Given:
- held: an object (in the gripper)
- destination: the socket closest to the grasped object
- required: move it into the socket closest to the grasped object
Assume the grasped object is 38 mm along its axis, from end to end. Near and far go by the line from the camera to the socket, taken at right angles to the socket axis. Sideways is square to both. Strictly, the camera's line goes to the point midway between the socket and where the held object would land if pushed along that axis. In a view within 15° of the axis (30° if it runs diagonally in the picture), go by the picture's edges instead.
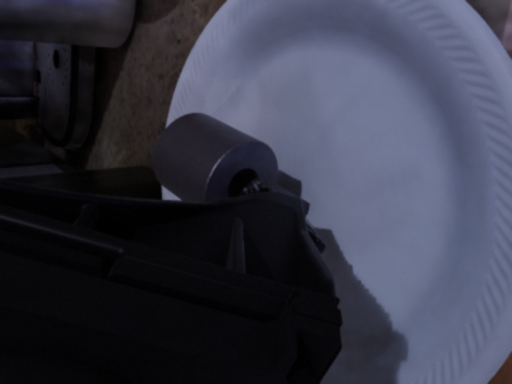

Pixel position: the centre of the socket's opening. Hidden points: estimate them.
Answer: x=243, y=186
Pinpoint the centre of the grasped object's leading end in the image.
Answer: x=252, y=192
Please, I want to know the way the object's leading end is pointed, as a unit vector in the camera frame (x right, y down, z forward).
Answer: [-0.55, -0.60, 0.58]
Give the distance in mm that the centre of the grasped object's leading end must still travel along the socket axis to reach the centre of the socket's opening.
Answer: 6 mm
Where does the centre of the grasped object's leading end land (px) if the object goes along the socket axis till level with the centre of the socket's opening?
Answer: x=243, y=186
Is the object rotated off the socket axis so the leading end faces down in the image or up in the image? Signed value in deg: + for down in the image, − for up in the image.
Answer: -13
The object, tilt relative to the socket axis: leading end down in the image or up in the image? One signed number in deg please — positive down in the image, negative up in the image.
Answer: -13
